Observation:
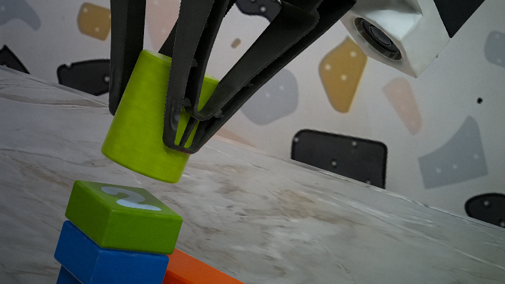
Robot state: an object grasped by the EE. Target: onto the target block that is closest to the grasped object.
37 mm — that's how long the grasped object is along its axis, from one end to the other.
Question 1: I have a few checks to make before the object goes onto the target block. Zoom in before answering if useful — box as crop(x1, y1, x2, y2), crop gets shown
crop(40, 80, 230, 270)
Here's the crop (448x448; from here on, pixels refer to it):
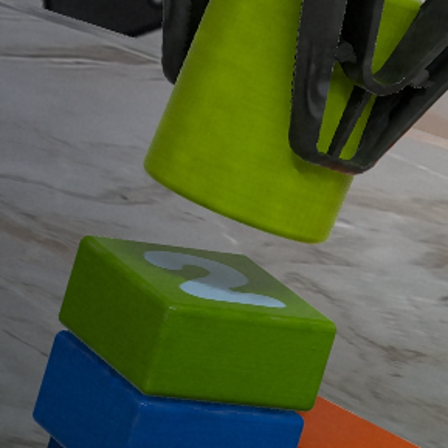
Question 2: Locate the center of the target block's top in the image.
[210, 277]
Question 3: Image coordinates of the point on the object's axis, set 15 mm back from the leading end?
[273, 109]
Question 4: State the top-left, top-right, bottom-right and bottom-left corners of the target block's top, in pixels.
[78, 231], [247, 252], [343, 324], [170, 304]
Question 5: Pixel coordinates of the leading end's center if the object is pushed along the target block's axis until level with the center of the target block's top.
[211, 278]
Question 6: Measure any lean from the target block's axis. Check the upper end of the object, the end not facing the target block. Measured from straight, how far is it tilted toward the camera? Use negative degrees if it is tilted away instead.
-6°
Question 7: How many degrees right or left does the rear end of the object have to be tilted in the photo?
6° left.
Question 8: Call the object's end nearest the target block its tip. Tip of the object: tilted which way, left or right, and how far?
6° to the left
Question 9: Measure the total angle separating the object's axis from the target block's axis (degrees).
9
